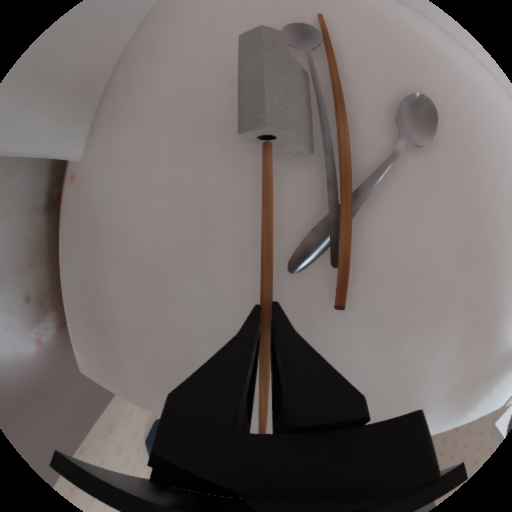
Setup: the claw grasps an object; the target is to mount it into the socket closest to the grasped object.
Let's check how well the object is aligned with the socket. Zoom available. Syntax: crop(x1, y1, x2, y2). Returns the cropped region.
crop(220, 100, 320, 200)
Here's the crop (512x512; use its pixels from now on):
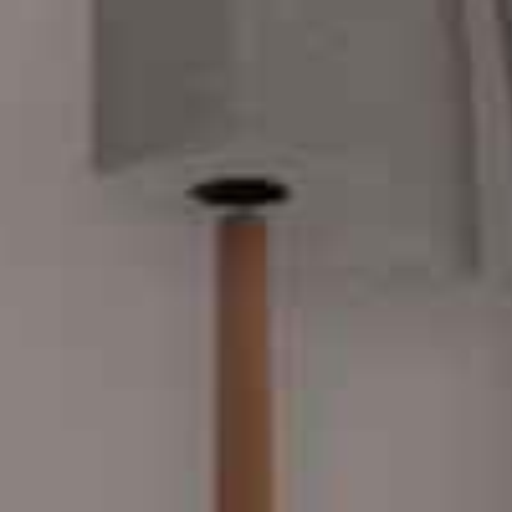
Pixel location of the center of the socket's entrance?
[239, 193]
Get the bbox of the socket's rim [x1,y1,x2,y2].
[193, 179, 285, 205]
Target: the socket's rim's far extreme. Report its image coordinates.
[239, 206]
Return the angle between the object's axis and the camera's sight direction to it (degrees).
76°
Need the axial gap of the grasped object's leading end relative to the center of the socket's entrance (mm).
1.7 mm
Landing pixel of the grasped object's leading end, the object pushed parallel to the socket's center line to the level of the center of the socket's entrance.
[242, 198]
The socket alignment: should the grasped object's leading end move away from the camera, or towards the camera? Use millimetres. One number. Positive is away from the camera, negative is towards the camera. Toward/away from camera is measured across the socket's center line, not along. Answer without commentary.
-1.6
